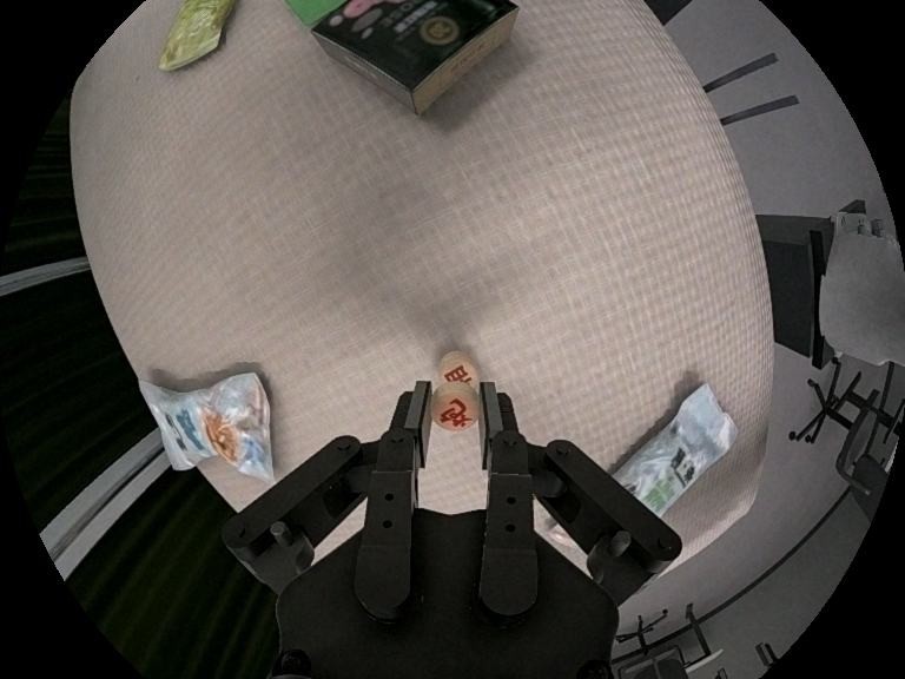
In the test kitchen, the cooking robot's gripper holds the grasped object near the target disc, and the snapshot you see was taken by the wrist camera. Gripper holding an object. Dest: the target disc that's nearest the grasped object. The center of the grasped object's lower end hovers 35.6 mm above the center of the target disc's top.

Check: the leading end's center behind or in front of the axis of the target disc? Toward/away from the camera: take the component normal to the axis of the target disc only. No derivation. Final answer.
in front

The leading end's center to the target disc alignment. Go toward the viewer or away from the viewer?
away

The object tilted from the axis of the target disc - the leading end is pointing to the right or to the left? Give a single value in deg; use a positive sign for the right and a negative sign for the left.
0

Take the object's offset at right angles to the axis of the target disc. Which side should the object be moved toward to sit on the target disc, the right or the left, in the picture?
right
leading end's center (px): [455, 400]
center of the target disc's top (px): [458, 379]
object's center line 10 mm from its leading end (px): [455, 412]
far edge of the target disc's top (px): [458, 396]
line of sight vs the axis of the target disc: 25 degrees
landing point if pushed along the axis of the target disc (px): [456, 371]
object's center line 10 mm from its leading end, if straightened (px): [455, 410]
